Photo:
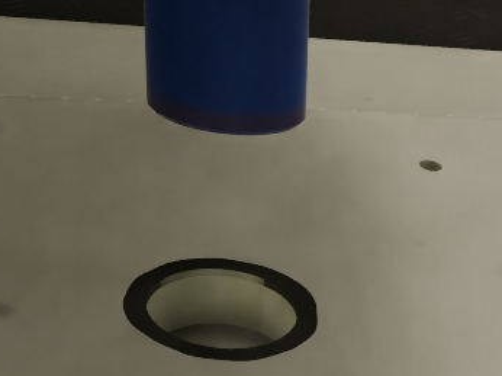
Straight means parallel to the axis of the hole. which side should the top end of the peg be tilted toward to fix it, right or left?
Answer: right

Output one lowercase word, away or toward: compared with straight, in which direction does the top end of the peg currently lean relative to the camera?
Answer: away

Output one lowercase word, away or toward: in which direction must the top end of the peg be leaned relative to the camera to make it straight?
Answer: toward

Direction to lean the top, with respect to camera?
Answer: Toward the camera.
